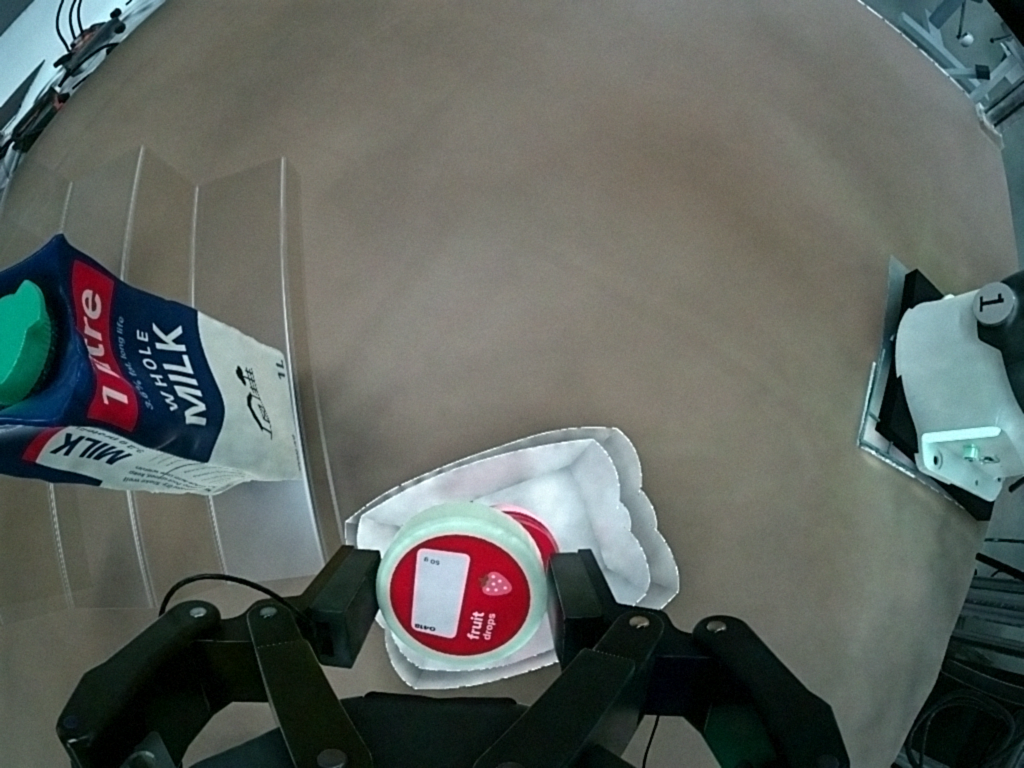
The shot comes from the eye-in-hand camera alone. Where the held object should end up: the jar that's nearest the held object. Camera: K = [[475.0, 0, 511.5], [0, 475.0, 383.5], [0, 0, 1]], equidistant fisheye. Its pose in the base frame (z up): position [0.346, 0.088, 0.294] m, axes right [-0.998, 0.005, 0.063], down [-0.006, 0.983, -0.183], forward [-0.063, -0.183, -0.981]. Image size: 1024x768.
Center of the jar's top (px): (509, 575)
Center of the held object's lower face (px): (464, 576)
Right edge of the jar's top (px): (564, 573)
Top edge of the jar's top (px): (509, 521)
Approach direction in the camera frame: [-0.06, 0.18, 0.98]

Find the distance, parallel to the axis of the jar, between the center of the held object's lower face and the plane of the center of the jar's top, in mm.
Hard to tell from nearly end-on: probably 34 to 56 mm. A look from the side would settle it.
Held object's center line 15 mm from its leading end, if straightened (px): (462, 586)
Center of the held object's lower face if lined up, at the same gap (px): (516, 599)

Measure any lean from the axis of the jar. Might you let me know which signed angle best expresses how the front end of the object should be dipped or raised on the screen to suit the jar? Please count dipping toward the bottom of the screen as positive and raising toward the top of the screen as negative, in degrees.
+13°

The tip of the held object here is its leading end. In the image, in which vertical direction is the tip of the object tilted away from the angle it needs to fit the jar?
Up

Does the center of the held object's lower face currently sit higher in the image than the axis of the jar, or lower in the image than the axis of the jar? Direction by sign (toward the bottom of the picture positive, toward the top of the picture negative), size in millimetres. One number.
-9

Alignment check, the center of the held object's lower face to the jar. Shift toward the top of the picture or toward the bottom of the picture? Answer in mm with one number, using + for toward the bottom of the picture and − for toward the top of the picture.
9

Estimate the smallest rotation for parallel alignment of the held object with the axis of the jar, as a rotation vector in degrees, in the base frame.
[13, -2, 0]

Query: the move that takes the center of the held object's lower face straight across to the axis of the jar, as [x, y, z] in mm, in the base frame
[-18.3, 8.7, 0.0]

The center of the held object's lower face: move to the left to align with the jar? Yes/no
No

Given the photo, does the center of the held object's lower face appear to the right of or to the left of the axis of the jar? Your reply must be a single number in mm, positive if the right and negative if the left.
-18

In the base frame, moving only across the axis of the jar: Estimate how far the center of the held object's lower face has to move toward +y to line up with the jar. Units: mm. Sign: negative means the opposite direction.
9
